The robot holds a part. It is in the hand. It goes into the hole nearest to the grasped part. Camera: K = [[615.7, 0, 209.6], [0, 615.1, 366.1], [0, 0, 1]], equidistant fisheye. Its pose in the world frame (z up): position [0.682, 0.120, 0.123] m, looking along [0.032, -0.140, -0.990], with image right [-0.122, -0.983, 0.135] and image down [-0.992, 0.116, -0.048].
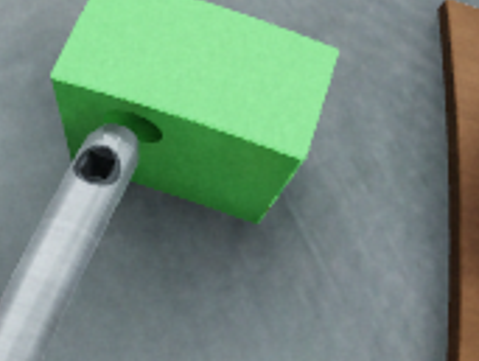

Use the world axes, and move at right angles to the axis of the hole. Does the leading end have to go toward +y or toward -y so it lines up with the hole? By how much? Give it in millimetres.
-y, 1 mm
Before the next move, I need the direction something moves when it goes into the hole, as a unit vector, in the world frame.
[0.90, -0.43, 0.00]
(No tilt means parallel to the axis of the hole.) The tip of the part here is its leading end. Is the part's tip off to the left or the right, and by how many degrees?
The right, 5.3°
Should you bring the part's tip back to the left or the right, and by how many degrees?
The left, 5.3°
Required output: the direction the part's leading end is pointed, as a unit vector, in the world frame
[0.86, -0.49, -0.15]
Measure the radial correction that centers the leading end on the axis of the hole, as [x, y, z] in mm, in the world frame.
[-0.6, -1.4, 0.9]
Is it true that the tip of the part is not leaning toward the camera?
Yes
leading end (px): (120, 135)
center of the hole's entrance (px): (132, 126)
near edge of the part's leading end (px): (125, 124)
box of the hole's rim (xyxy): [102, 110, 162, 142]
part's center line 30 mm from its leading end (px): (43, 283)
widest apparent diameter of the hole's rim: 63 px
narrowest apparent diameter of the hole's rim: 25 px
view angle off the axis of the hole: 66.3°
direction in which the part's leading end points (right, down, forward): [0.35, -0.90, 0.24]
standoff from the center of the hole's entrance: 2 mm
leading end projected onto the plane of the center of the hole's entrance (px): (124, 126)
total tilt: 9.5°
